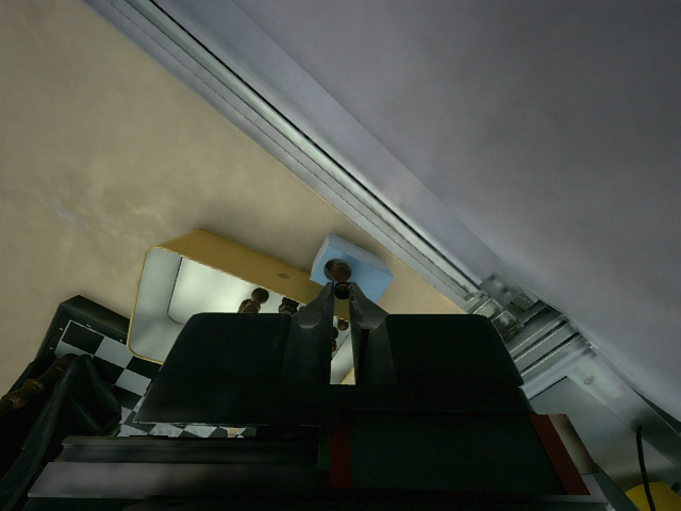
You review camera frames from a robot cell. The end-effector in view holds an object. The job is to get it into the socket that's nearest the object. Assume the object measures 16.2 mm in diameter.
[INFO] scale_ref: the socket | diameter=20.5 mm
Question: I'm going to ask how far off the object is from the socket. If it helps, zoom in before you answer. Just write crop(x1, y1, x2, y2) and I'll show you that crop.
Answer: crop(290, 230, 400, 340)
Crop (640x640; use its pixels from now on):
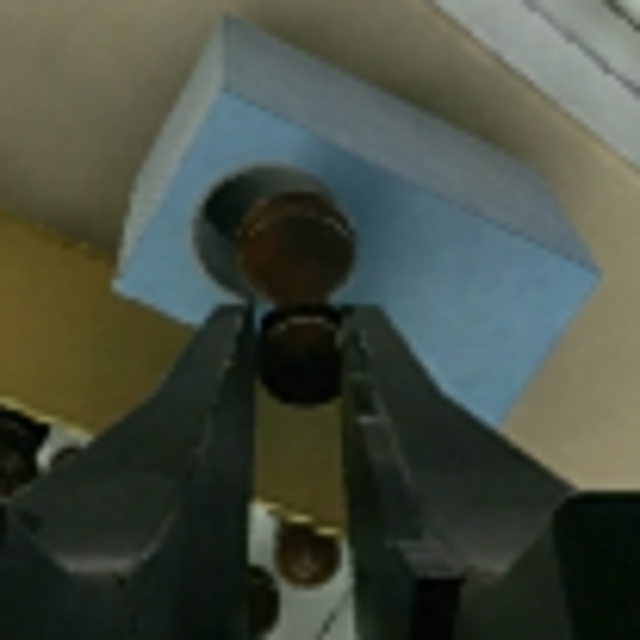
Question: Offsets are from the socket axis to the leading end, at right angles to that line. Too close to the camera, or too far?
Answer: Too close.
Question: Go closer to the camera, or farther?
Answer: Farther.
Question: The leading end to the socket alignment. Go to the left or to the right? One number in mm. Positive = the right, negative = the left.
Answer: -4
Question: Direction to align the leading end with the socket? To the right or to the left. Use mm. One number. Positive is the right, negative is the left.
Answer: -4
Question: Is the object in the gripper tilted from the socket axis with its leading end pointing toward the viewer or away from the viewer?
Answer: Toward
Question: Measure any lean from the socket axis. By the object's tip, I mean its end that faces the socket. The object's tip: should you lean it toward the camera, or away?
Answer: away
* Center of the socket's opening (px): (266, 235)
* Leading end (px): (296, 230)
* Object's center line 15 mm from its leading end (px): (302, 311)
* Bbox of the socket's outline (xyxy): [193, 167, 339, 300]
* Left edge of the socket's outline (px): (193, 241)
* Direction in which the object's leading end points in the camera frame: [-0.05, -0.63, 0.77]
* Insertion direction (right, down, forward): [-0.04, -0.36, 0.93]
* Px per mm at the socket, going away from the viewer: 6.5
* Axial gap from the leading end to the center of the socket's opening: 3 mm
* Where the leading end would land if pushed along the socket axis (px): (295, 220)
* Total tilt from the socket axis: 18°
